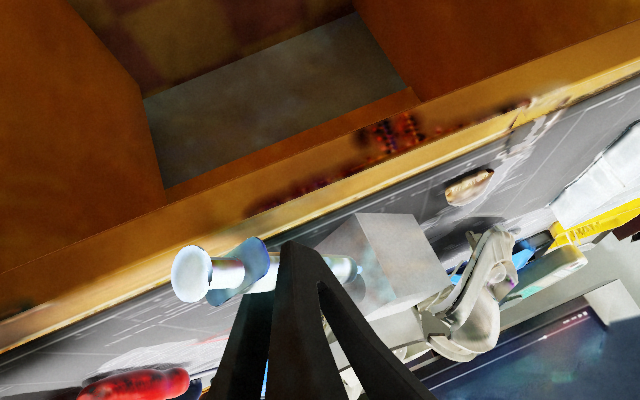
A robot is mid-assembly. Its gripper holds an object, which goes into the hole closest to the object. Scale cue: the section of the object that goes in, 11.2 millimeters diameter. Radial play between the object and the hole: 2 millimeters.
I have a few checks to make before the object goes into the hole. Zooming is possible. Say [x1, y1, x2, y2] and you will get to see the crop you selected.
[300, 210, 420, 330]
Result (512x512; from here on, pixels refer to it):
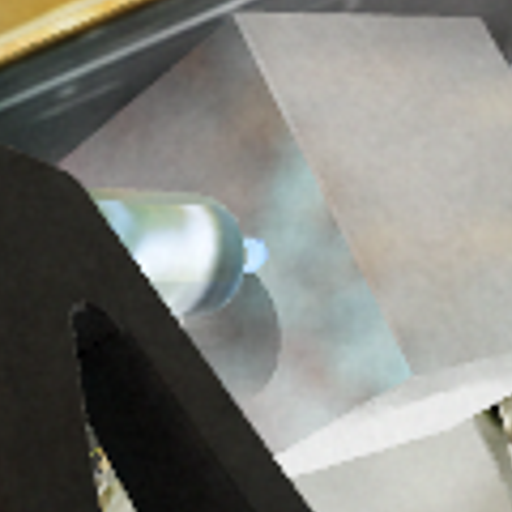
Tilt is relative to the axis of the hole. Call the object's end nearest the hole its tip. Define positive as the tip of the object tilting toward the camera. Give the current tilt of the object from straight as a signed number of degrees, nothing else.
-13.5
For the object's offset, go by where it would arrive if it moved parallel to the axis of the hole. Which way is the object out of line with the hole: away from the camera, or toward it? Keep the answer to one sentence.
It is out of line toward the camera.
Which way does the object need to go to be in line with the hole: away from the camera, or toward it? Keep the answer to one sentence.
It needs to go away from the camera.
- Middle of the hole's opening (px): (223, 329)
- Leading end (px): (252, 252)
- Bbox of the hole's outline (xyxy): [169, 256, 280, 404]
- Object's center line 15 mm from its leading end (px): (178, 254)
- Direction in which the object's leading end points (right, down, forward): [0.54, 0.14, 0.83]
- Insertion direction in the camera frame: [0.71, 0.04, 0.70]
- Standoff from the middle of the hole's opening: 6.5 mm
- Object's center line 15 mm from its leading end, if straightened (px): (148, 267)
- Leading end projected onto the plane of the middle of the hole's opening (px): (292, 247)
